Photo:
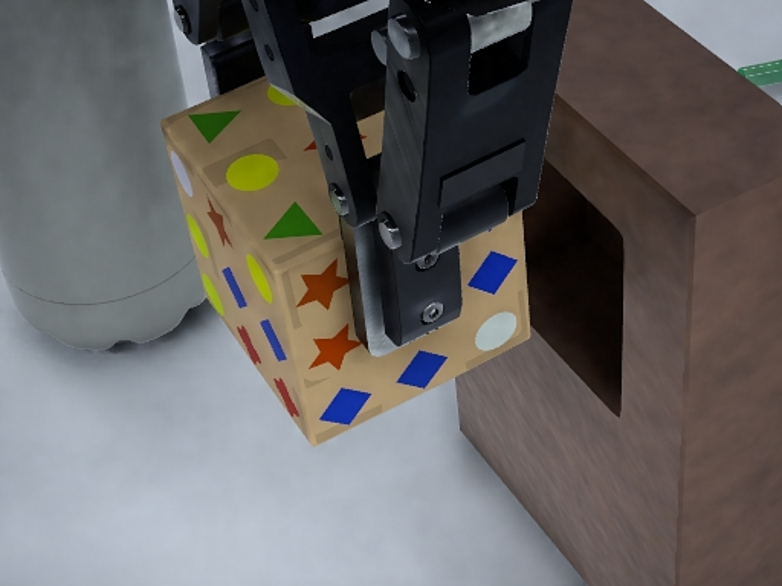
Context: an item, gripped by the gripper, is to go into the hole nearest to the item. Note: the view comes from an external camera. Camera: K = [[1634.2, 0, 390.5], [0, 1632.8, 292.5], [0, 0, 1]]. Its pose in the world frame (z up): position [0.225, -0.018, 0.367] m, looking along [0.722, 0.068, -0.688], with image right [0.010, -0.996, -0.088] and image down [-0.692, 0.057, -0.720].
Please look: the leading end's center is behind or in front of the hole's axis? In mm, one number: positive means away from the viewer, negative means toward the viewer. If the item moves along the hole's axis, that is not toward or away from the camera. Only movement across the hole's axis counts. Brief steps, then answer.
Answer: Leading end at (461, 180), hole at (548, 257)
Gap along the axis ≈ 19.9 mm
Pushed straight in, it lands at (540, 147)
Its miss has a component of 37.5 px toward the viewer
Scale that way ≈ 1.79 px/mm
Offset = 37.5 / 1.79 = 20.9 mm
Final answer: -20.9

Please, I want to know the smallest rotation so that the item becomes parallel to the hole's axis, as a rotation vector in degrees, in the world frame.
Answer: [2, 1, 0]

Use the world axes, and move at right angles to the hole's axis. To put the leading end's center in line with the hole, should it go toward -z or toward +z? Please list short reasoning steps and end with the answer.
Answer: Move toward the bottom of the picture ≈ 23.4 mm, along [-0.62, -0.35, -0.70]
Move away from the viewer ≈ 20.9 mm, along [0.61, 0.35, -0.71]
z: 23.4 × -0.7 + 20.9 × -0.71 = -31.2 mm
Final answer: -z

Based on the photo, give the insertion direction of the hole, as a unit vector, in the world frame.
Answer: [0.50, -0.87, 0.00]

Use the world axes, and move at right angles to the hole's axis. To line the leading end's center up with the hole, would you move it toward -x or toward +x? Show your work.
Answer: Move toward the bottom of the picture ≈ 23.4 mm, along [-0.62, -0.35, -0.70]
Move away from the viewer ≈ 20.9 mm, along [0.61, 0.35, -0.71]
x: 23.4 × -0.62 + 20.9 × 0.61 = -1.8 mm
Final answer: -x

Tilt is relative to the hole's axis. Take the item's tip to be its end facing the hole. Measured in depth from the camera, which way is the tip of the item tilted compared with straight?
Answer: Toward the camera

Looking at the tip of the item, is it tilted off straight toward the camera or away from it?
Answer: Toward

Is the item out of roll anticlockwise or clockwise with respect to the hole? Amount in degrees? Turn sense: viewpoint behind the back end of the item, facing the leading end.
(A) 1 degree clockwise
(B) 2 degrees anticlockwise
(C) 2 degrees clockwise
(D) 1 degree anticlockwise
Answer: C

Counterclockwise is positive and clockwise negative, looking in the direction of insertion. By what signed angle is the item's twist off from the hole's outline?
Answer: -2°

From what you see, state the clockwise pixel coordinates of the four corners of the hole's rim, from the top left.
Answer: (473, 91), (624, 231), (622, 423), (487, 278)

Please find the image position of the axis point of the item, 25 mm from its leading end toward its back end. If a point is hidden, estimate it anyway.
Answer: (360, 228)

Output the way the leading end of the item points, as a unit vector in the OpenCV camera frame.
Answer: [0.87, -0.42, 0.27]

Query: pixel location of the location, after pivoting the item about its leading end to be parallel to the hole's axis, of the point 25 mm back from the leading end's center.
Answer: (359, 225)

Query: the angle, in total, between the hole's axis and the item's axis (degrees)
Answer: 2
